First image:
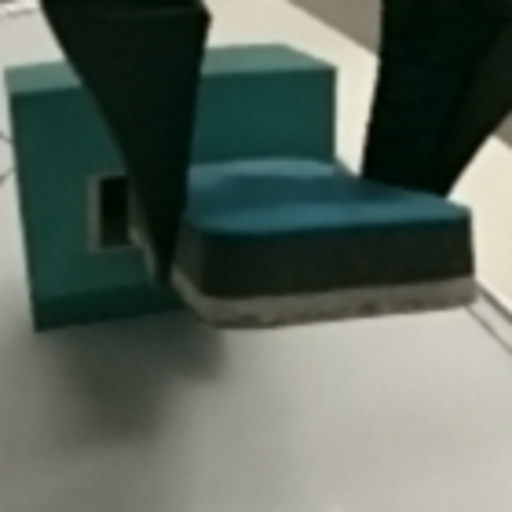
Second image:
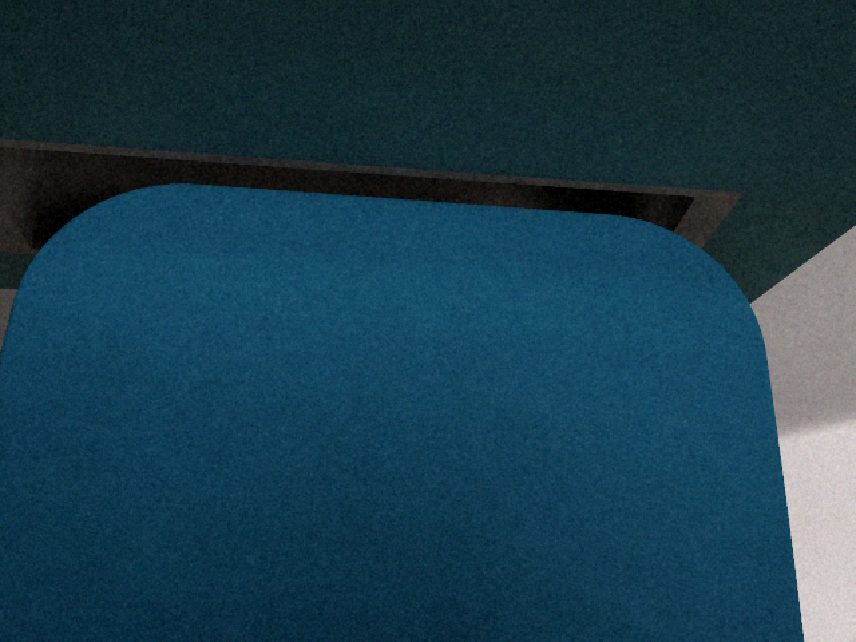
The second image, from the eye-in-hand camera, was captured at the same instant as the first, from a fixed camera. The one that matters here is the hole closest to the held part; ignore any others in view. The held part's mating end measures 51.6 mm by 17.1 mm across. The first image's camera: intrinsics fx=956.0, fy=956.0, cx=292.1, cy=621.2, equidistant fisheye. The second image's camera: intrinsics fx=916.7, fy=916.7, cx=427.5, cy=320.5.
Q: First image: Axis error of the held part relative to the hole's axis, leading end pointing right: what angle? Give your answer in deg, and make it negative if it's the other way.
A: 0
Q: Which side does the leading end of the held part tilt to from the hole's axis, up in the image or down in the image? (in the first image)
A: down
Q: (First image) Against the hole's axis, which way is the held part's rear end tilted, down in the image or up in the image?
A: up
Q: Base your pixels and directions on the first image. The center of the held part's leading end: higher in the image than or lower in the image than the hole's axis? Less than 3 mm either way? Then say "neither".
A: neither
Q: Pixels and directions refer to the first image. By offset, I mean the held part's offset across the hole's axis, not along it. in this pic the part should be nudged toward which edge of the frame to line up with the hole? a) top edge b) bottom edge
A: b
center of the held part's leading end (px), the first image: [215, 195]
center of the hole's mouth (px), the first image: [196, 202]
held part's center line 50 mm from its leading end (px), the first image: [265, 219]
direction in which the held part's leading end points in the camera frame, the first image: [-0.29, -0.51, 0.81]
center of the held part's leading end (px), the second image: [398, 251]
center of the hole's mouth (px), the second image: [339, 227]
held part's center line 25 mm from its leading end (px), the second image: [381, 580]
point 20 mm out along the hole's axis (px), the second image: [321, 476]
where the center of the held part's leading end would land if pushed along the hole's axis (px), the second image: [400, 219]
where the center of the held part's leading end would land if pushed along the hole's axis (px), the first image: [213, 192]
